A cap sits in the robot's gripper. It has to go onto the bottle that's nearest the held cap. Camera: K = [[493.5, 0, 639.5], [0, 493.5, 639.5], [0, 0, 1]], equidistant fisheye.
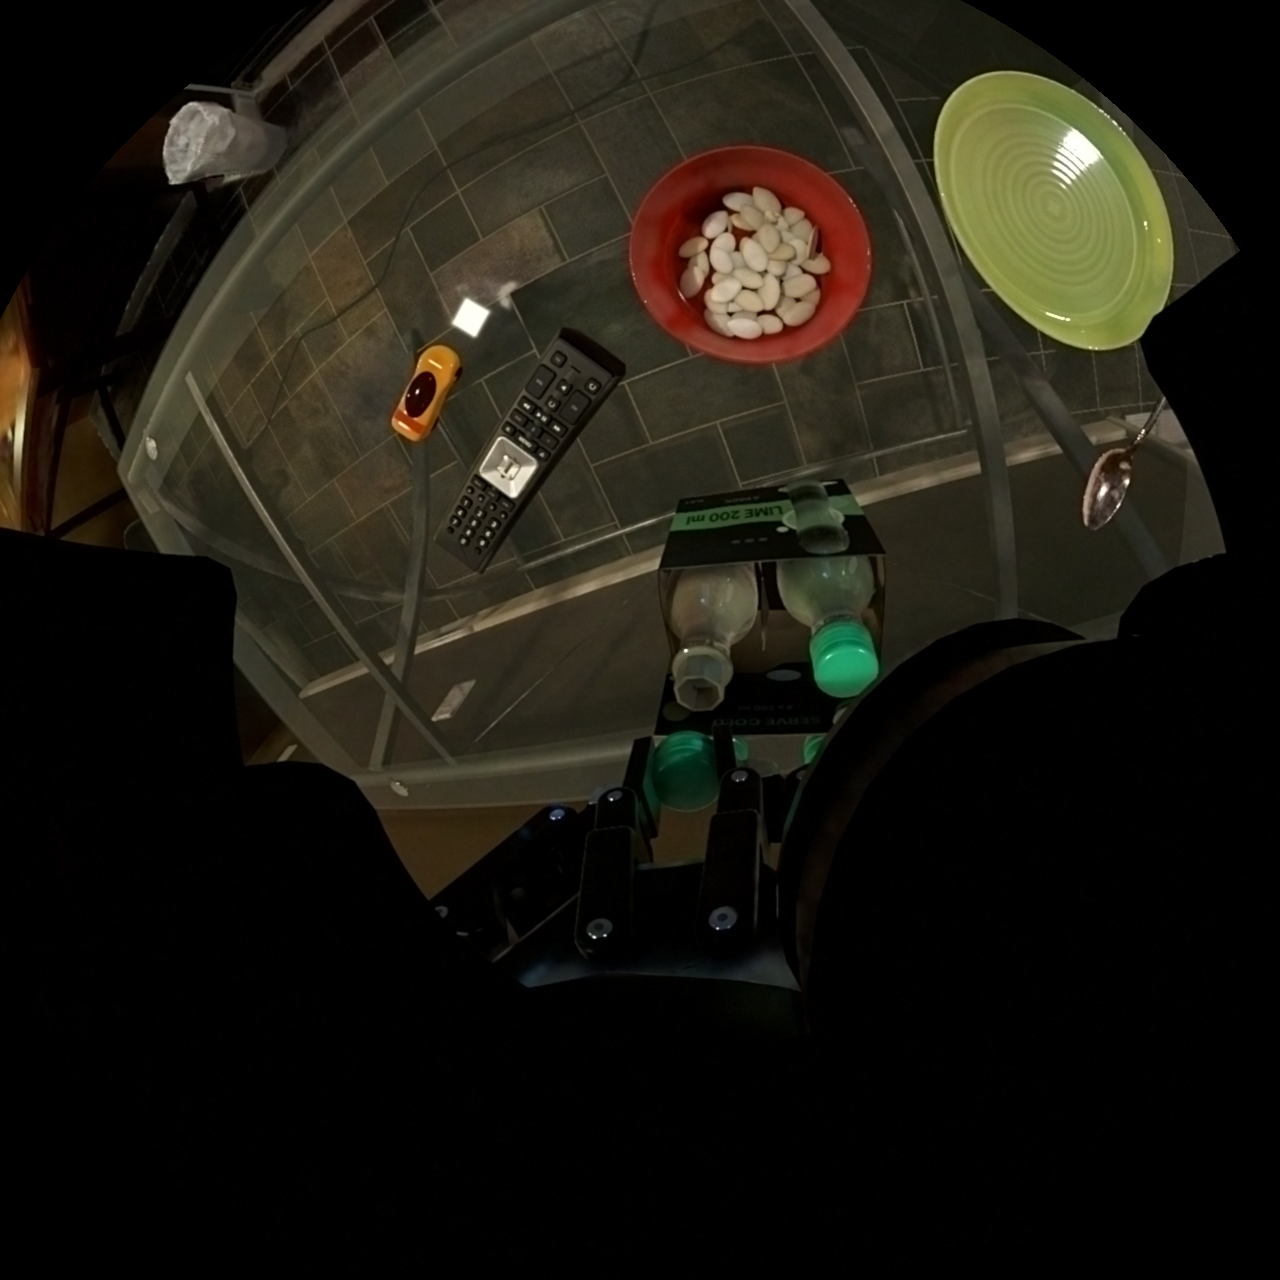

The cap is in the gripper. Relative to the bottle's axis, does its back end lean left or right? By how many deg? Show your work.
Leading end at (687, 759)
10 mm back along its center line: (686, 774)
If it were straight, that would be at (683, 779)
The difference has a component of 2.2 px right
At about 2.75 px/mm, that's 2.2 / 2.75 = 0.8 mm
Its back end leans asin(0.8 / 10) = 5° that way, so its leading end points left
Final answer: Right, 5 degrees
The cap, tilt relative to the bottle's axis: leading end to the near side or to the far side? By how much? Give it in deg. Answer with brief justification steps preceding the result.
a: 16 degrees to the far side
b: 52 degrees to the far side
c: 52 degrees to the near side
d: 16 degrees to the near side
Leading end at (687, 759)
10 mm back along its center line: (686, 774)
If it were straight, that would be at (683, 779)
The difference has a component of 4.7 px to the near side
At about 1.65 px/mm, that's 4.7 / 1.65 = 2.8 mm
Its back end leans asin(2.8 / 10) = 16° that way, so its leading end points to the far side
Final answer: a
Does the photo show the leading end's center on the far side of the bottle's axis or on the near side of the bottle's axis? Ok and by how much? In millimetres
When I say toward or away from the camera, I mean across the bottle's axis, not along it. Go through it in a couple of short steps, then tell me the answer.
Leading end at (687, 759), bottle at (698, 693)
Gap along the axis ≈ 28.1 mm
Pushed straight on, it lands at (695, 707)
Its miss has a component of 14.5 px to the far side
Scale that way ≈ 1.74 px/mm
Offset = 14.5 / 1.74 = 8.3 mm
Final answer: Far side, 8.3 mm
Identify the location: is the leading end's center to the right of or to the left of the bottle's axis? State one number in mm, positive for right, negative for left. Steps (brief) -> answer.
Leading end at (687, 759), bottle at (698, 693)
Gap along the axis ≈ 28.1 mm
Pushed straight on, it lands at (695, 707)
Its miss has a component of 1.2 px left
Scale that way ≈ 2.41 px/mm
Offset = 1.2 / 2.41 = 0.5 mm
Final answer: -0.5
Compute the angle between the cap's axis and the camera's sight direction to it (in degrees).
34 degrees
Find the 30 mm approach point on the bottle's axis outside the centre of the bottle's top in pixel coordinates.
(690, 749)
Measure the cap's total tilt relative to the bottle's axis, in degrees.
17 degrees
